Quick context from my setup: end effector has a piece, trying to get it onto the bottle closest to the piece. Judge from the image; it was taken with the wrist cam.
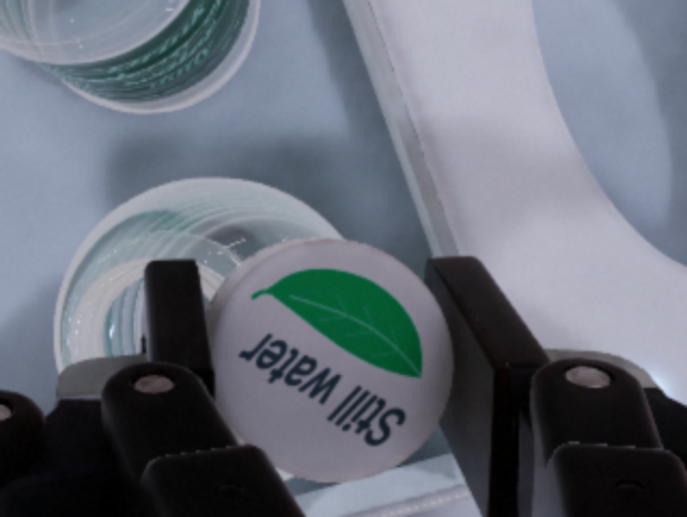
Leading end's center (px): [315, 354]
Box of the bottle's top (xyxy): [67, 257, 236, 429]
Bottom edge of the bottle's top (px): [151, 430]
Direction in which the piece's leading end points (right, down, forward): [0.04, 0.11, 0.99]
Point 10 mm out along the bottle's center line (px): [138, 344]
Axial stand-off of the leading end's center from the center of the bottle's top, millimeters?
Can't tell exactly when looking along the axis: probably 0 to 9 mm. A look from the side would settle it.
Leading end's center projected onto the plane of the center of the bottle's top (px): [317, 353]
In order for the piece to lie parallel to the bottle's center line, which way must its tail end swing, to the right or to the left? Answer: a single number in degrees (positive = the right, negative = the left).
-12
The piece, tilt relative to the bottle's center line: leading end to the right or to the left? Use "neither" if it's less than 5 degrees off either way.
Left
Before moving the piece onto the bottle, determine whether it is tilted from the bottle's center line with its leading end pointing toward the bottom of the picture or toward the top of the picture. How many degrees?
Up, 1 degree
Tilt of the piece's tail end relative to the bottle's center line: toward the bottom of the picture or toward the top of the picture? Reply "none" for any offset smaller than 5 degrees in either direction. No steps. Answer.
none
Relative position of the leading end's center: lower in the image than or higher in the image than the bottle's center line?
Lower
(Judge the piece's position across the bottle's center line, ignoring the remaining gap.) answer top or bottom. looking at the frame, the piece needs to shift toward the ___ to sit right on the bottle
top
